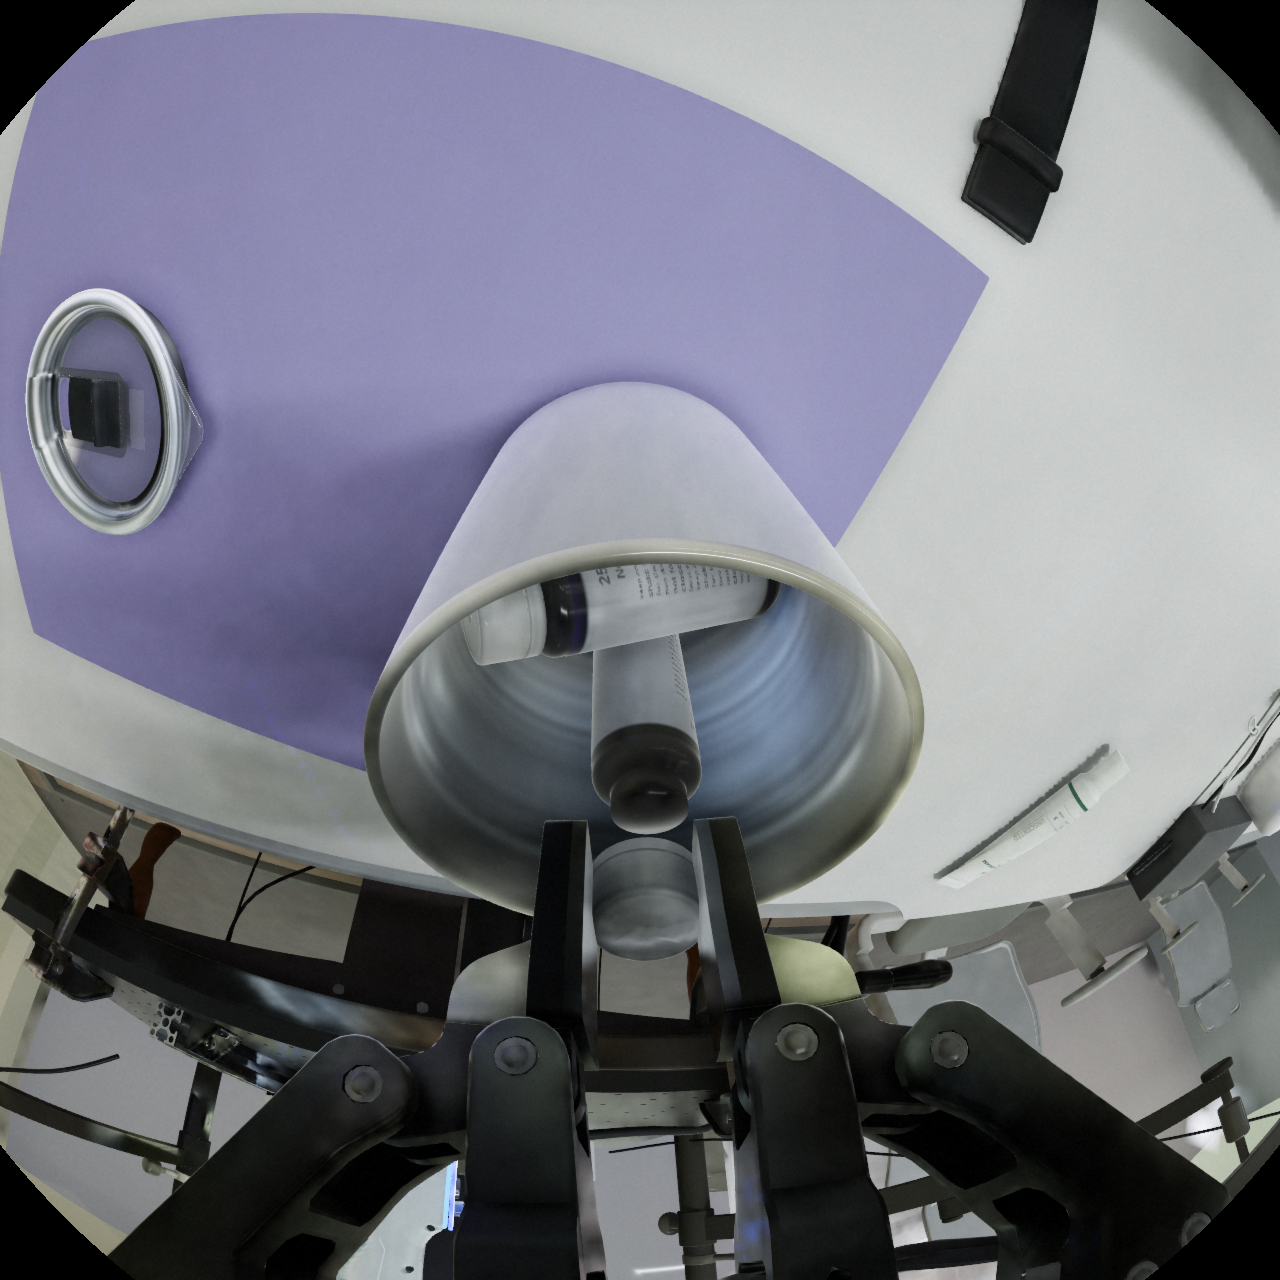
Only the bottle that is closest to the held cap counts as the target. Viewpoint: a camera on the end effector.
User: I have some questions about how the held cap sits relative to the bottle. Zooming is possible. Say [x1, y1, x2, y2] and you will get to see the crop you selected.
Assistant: [500, 740, 790, 1030]
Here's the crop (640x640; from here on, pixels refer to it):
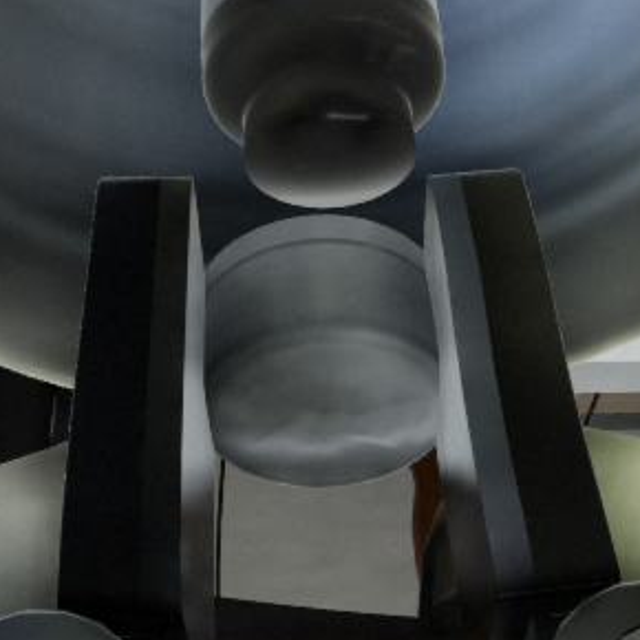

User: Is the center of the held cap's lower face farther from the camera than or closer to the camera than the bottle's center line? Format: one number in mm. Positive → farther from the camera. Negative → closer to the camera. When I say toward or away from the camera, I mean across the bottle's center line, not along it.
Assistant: 2.8

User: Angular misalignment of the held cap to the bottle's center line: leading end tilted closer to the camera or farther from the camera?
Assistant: farther

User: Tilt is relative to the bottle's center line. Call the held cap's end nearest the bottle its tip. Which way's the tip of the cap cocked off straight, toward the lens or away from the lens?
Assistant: Away

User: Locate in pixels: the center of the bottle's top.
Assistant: (330,159)

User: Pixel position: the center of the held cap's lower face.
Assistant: (319,302)

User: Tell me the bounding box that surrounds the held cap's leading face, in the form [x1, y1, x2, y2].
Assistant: [196, 211, 440, 380]

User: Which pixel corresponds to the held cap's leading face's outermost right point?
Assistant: (441,291)

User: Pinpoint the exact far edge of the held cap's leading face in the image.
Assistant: (325,380)

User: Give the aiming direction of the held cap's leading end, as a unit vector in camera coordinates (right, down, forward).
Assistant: [-0.04, -0.35, 0.93]

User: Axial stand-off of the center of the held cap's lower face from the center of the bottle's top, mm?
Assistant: 13.7 mm

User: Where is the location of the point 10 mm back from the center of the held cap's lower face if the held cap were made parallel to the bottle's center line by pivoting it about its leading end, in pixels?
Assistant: (326,402)

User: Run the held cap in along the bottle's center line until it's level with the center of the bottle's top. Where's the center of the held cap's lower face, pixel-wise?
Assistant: (311,178)
